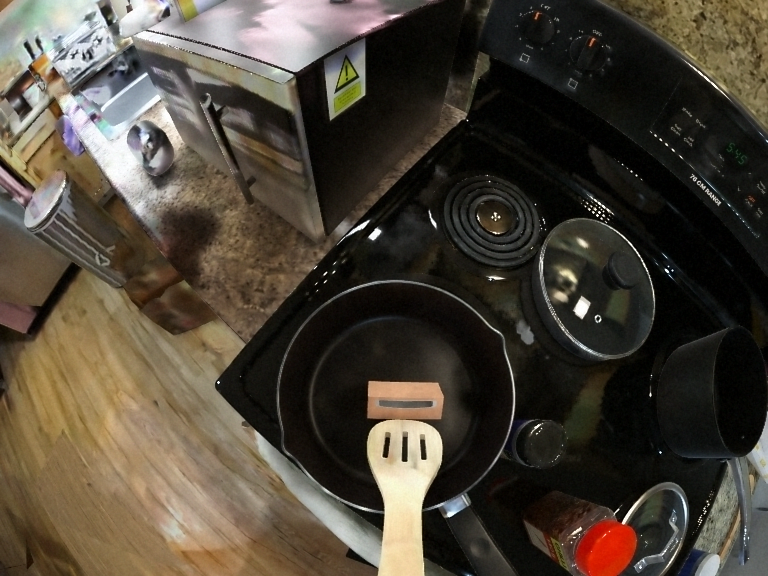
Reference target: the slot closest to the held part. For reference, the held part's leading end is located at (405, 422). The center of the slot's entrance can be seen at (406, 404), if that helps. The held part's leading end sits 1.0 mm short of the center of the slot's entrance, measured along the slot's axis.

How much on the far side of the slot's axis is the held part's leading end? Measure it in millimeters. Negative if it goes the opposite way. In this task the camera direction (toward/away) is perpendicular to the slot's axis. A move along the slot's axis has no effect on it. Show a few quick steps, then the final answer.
Leading end at (405, 422), slot at (406, 404)
Gap along the axis ≈ 1.0 mm
Pushed straight in, it lands at (405, 421)
Its miss has a component of 16.6 px away from the camera
Scale that way ≈ 0.95 px/mm
Offset = 16.6 / 0.95 = 17.5 mm
So: 17.5

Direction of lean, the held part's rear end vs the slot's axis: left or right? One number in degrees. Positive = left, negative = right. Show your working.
Leading end at (405, 422)
50 mm back along its center line: (405, 450)
If it were straight, that would be at (411, 455)
The difference has a component of 5.0 px left
At about 1.33 px/mm, that's 5.0 / 1.33 = 3.8 mm
Its rear end leans asin(3.8 / 50) = 4° that way, so its leading end points right
So: 4

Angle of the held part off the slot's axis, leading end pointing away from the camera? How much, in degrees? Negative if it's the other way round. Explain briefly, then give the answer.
If it were straight, the held part would be seen about 32° from end-on
It's seen about 27° from end-on
Its rear end leans 32 - 27 = 5° towards the camera, so its leading end points away from the camera
So: 5

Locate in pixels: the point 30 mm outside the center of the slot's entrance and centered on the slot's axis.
(409, 422)

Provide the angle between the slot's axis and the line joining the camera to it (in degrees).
29 degrees

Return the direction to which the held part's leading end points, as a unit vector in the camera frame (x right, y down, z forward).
[0.07, -0.06, 1.00]

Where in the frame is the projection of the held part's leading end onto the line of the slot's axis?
(406, 405)
